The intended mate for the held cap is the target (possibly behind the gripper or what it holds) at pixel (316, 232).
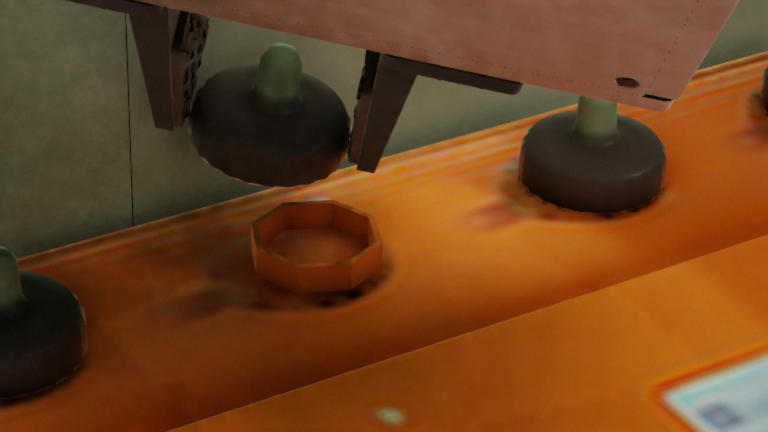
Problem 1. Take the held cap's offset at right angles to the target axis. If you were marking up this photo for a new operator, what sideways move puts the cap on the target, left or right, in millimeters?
Right, 11.2 mm
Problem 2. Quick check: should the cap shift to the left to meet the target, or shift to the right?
It should shift to the right.
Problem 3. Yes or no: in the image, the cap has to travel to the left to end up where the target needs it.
No
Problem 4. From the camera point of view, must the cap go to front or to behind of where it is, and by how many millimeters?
To front, 7.4 mm
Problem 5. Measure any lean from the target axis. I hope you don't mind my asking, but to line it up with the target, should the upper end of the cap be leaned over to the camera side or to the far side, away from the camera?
Far side
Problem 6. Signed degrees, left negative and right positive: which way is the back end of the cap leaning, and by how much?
+8°
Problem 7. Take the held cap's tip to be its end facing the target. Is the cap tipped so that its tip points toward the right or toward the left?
Its tip points toward the left.
